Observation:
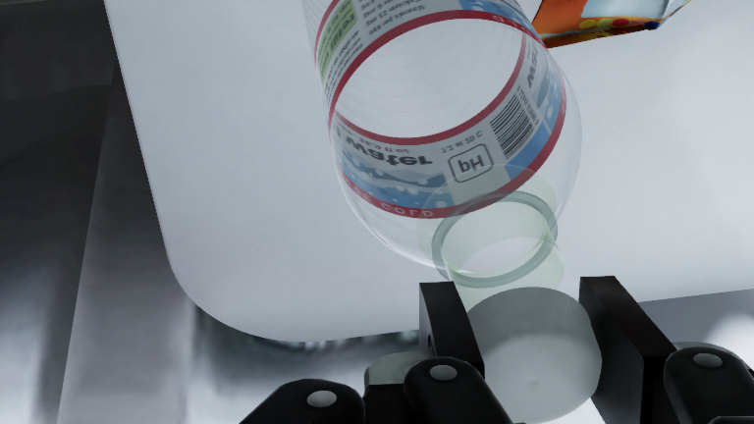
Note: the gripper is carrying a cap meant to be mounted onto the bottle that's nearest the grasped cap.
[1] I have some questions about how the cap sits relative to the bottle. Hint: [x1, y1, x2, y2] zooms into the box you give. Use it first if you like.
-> [390, 134, 680, 424]
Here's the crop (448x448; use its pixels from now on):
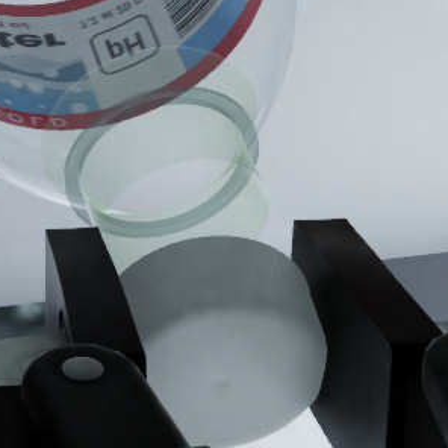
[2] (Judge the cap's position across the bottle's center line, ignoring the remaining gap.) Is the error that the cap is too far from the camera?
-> Yes
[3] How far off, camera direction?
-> 1.8 mm too far from the camera.
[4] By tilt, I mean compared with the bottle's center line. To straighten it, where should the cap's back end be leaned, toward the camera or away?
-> It should be leaned away from the camera.
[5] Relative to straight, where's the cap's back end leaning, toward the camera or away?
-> It's leaning toward the camera.
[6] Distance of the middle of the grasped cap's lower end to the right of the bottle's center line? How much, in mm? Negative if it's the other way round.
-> -1.9
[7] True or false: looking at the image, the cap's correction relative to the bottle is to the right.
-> True
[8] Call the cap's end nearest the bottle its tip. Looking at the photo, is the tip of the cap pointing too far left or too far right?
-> It's pointing too far right.
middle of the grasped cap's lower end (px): (203, 316)
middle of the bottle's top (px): (162, 169)
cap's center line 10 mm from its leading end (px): (218, 375)
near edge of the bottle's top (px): (137, 100)
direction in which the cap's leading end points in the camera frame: [-0.05, -0.59, 0.81]
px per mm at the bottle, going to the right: 7.1
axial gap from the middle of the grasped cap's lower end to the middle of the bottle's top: 25.1 mm
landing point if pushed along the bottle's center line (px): (153, 182)
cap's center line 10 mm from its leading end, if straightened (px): (226, 379)
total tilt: 7.5°
